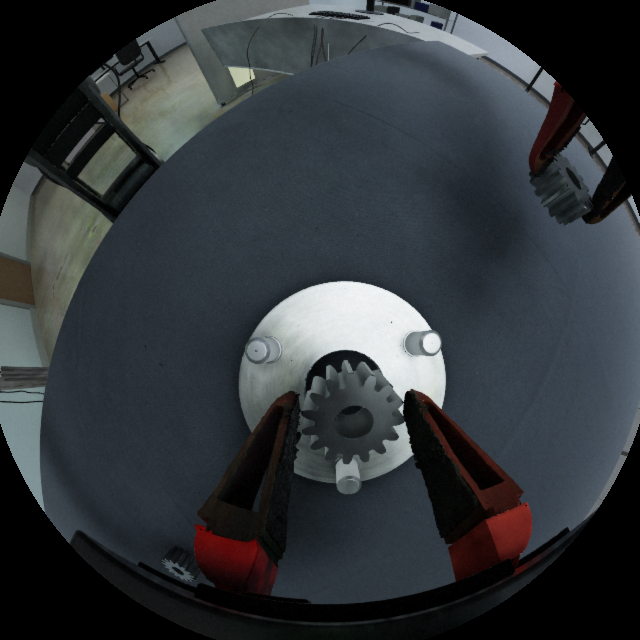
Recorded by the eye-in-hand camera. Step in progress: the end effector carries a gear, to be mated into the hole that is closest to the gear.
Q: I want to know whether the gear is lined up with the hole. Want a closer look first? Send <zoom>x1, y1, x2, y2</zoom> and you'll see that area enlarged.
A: <zoom>250, 320, 410, 480</zoom>
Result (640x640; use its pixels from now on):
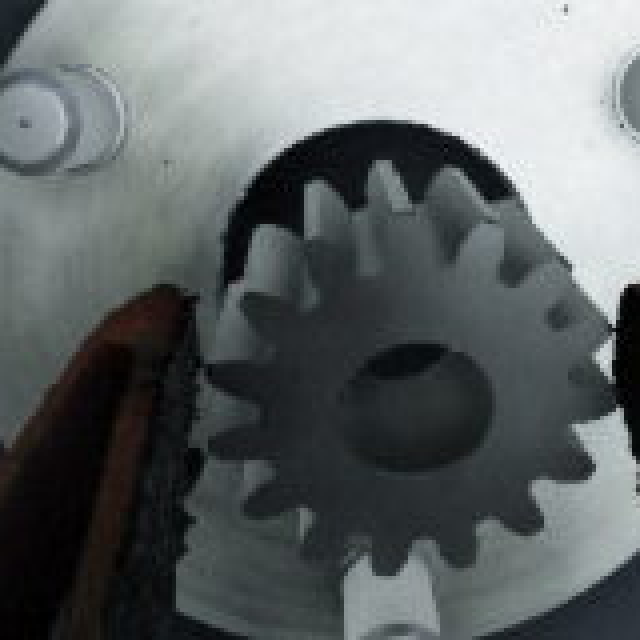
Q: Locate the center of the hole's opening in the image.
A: [380, 283]
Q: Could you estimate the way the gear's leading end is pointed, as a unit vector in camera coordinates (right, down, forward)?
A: [0.03, -0.02, 1.00]
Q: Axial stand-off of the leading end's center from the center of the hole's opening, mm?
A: Unclear when looking along the axis: about 16 to 31 mm. A look from the side would settle it.
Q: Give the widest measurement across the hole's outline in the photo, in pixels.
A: 325
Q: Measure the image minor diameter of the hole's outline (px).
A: 310
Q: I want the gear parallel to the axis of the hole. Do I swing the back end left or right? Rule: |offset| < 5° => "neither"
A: neither
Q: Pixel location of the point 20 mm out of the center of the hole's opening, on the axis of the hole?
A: [390, 313]
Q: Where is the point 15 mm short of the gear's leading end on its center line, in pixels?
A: [406, 372]
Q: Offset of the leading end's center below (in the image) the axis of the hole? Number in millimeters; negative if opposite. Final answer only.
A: -0.5
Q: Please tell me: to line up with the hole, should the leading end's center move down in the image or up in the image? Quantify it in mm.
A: 0.5 mm down
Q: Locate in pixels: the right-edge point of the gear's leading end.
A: [559, 316]
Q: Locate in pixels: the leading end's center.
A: [394, 323]
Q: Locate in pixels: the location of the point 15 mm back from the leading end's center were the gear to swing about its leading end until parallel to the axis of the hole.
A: [405, 356]
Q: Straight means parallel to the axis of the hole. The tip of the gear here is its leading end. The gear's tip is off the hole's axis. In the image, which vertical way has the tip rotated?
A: Up
